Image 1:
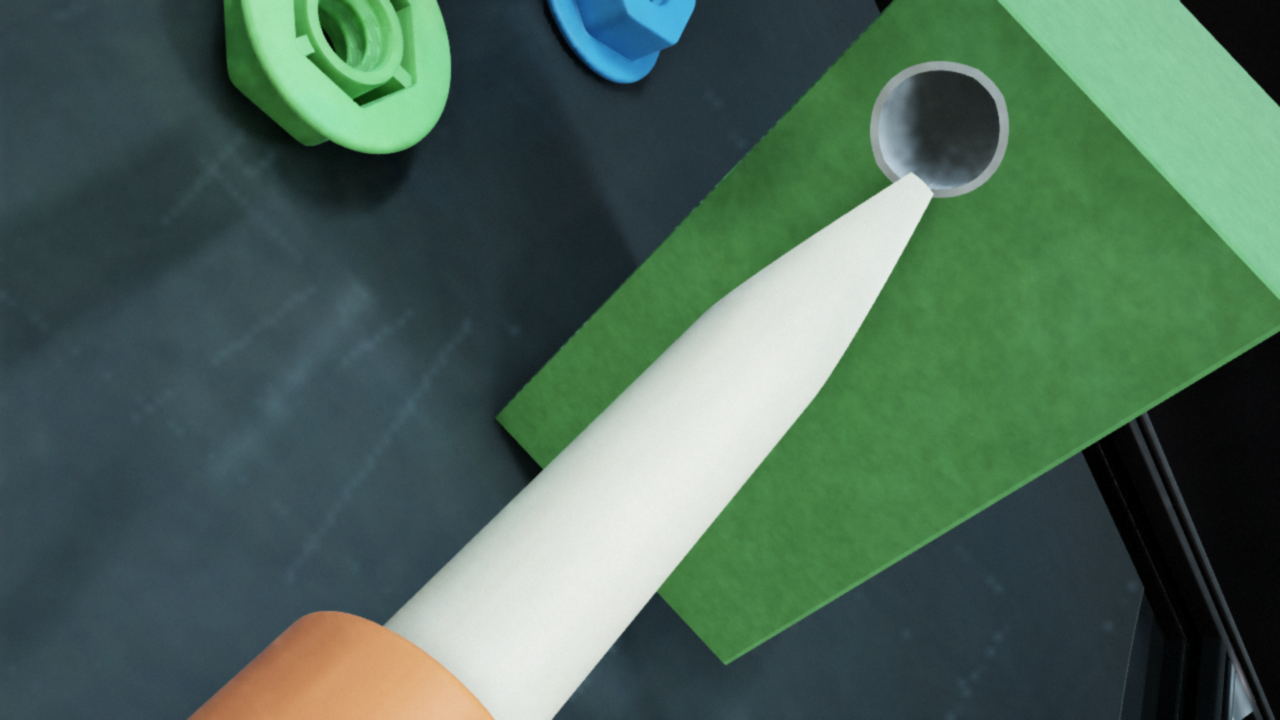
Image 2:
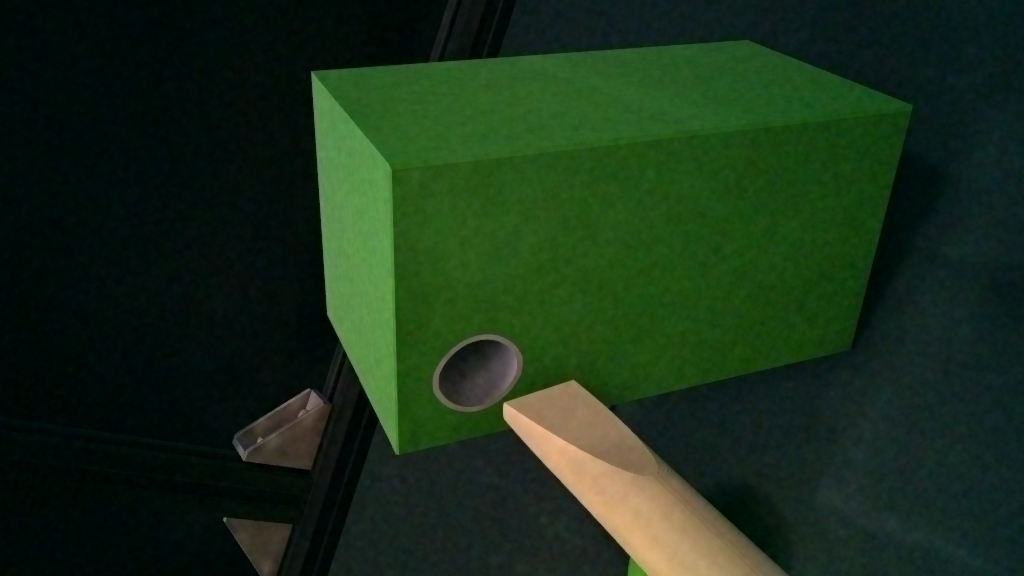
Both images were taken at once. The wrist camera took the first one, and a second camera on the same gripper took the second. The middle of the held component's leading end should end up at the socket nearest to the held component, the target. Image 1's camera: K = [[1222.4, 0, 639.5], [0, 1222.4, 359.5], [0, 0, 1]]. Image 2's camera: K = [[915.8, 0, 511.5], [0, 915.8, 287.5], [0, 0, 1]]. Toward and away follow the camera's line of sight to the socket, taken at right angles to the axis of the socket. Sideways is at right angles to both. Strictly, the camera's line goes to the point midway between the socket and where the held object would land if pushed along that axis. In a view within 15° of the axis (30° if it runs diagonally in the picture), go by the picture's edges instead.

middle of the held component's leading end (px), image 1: (885, 217)
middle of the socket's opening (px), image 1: (937, 131)
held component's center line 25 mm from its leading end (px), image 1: (778, 334)
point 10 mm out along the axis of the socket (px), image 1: (908, 159)
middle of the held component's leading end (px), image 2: (537, 397)
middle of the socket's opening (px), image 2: (478, 373)
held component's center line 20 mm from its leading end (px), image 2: (609, 469)
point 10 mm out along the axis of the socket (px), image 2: (501, 406)
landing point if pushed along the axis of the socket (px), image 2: (505, 354)
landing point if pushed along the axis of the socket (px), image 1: (924, 176)
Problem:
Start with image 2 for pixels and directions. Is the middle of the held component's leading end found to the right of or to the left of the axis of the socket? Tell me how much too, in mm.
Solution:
5.5 mm right
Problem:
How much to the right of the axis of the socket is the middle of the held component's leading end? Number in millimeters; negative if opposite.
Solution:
+5.5
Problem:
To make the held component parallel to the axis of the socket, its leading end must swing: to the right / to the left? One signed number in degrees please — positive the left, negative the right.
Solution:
-6
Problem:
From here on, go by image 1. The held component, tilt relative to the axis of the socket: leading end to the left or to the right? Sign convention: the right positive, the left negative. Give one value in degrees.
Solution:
+3
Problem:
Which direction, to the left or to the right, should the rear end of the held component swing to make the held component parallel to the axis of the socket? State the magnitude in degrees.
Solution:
3 degrees right
